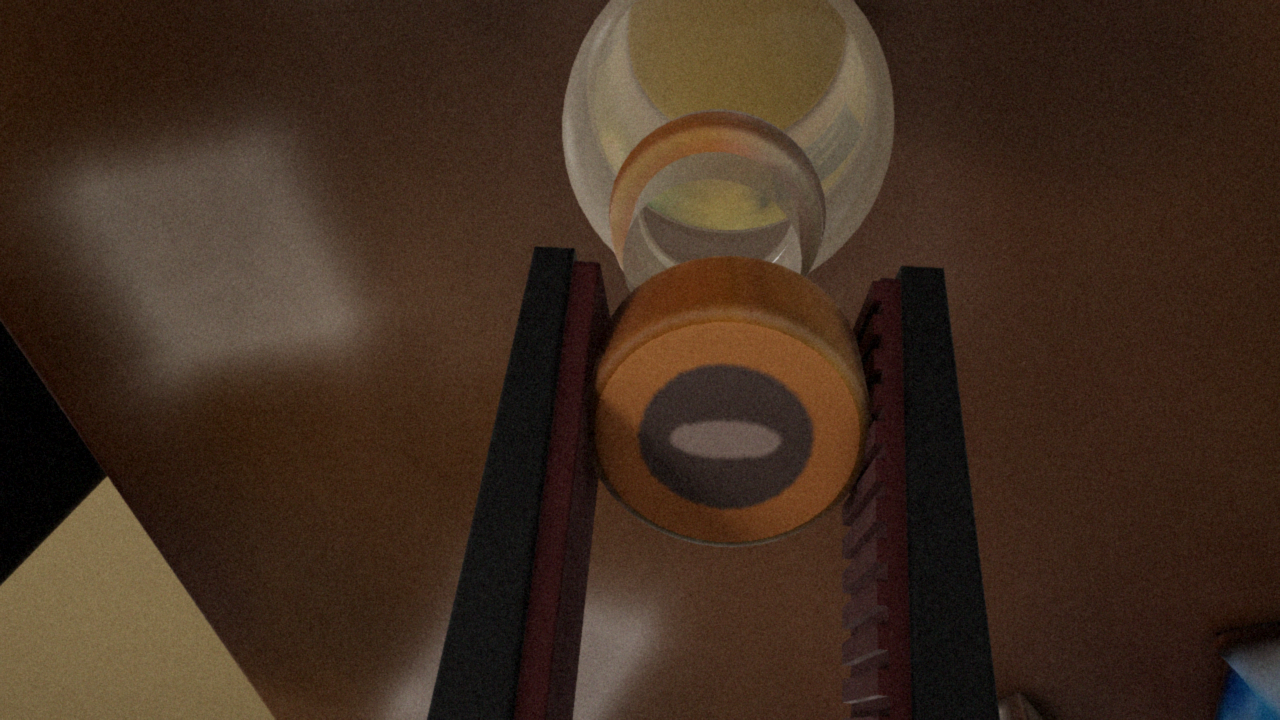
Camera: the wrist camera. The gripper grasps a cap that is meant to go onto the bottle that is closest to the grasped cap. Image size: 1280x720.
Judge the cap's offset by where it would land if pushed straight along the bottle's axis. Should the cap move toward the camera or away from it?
toward

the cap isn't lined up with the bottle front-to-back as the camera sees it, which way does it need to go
forward, toward the camera

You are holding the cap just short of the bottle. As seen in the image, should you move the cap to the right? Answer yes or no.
No

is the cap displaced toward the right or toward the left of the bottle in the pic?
toward the right

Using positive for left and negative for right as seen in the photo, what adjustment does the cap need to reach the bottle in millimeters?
+3.3 mm

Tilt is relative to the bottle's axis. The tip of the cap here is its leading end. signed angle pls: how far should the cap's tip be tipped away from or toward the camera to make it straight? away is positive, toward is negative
-2°

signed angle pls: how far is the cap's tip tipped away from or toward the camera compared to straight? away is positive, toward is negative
+2°
